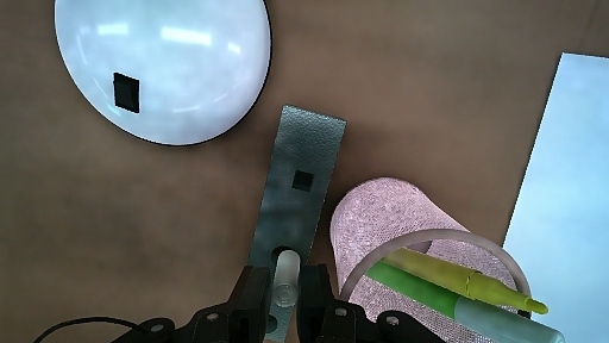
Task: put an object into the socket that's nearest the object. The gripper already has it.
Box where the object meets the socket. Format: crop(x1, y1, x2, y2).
crop(230, 210, 350, 330)
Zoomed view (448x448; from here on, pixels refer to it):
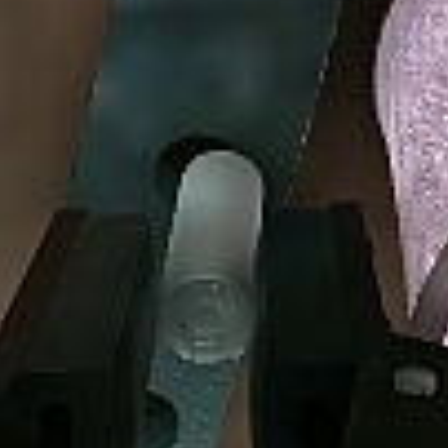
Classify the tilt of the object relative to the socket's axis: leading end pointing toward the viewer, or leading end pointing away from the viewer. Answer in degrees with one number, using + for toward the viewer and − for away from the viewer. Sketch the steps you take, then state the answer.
Leading end at (221, 186)
30 mm back along its center line: (210, 287)
If it were straight, that would be at (206, 289)
The difference has a component of 2.9 px toward the viewer
At about 5.51 px/mm, that's 2.9 / 5.51 = 0.5 mm
Its rear end leans asin(0.5 / 30) = 1° that way, so its leading end points away from the viewer
=> -1
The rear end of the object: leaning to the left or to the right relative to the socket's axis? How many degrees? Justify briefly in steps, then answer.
Leading end at (221, 186)
30 mm back along its center line: (210, 287)
If it were straight, that would be at (206, 289)
The difference has a component of 2.7 px to the right
At about 6.32 px/mm, that's 2.7 / 6.32 = 0.4 mm
Its rear end leans asin(0.4 / 30) = 1° that way, so its leading end points to the left
=> 1° right
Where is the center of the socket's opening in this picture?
(200, 177)
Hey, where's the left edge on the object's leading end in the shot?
(181, 180)
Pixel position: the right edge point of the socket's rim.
(246, 185)
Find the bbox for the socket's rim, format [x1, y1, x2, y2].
[154, 135, 247, 219]
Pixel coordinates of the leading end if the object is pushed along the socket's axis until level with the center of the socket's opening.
(223, 179)
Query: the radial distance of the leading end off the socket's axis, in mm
4.2
